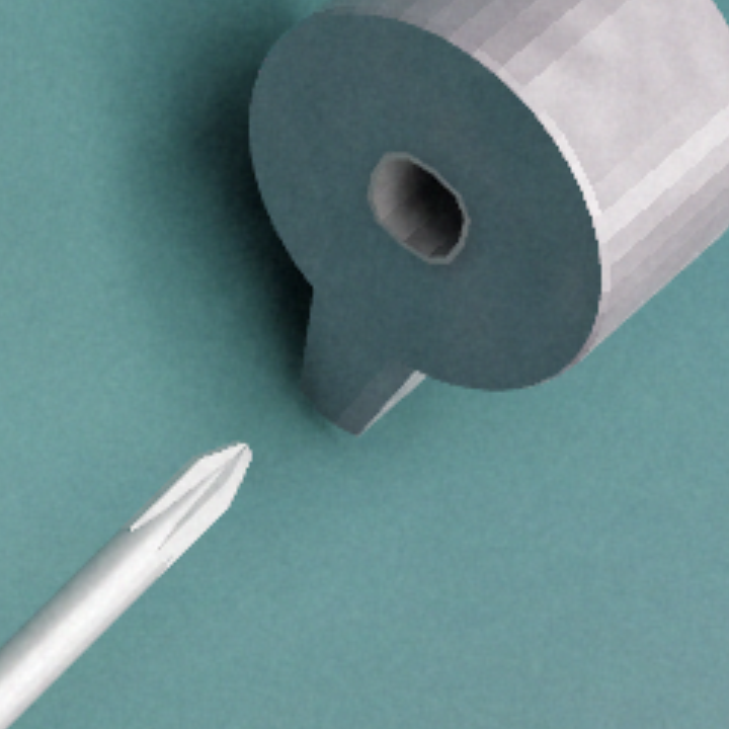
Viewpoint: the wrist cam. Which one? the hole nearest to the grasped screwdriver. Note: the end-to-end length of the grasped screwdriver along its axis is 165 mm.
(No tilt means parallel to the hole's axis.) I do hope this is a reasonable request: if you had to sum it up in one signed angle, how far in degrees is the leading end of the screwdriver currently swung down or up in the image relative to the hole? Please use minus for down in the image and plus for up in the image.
+4°
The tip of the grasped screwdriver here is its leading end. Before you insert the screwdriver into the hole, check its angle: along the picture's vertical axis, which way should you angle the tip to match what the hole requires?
Down
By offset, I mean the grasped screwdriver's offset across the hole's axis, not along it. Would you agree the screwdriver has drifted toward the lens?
Yes
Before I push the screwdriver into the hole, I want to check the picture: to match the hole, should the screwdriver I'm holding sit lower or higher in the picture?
higher
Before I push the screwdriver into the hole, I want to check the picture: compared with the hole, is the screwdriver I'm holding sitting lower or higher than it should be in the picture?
lower
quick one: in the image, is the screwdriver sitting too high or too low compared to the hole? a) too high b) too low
b
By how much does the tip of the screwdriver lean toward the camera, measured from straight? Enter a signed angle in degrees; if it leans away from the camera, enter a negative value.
6°
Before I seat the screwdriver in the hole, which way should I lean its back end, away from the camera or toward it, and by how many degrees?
Toward the camera, by 6 degrees.
